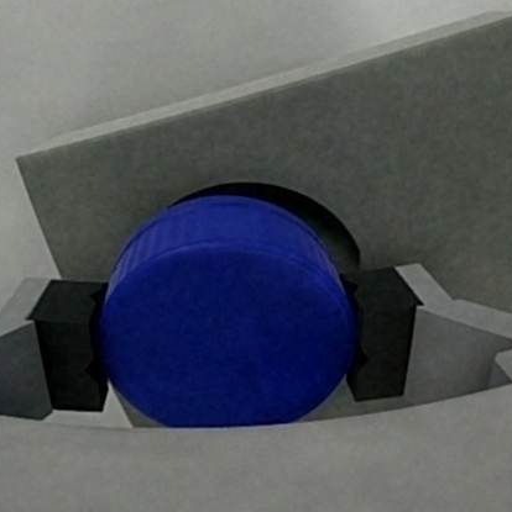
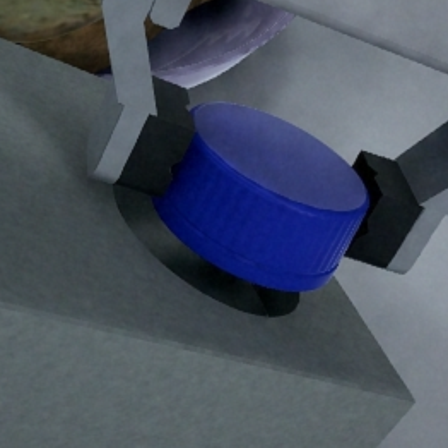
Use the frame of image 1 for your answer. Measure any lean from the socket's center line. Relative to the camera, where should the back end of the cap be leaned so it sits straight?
Away from the camera

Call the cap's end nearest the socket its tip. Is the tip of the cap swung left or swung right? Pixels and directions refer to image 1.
It's swung left.

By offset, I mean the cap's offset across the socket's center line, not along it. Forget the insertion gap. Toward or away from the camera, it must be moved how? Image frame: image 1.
Away from the camera

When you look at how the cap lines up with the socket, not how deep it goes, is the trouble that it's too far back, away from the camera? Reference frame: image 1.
No

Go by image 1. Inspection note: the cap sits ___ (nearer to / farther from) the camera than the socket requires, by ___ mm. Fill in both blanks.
Nearer to, 1 mm

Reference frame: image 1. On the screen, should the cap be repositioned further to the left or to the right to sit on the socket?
It should be repositioned further to the right.

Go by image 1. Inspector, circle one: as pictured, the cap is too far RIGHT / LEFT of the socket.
Left
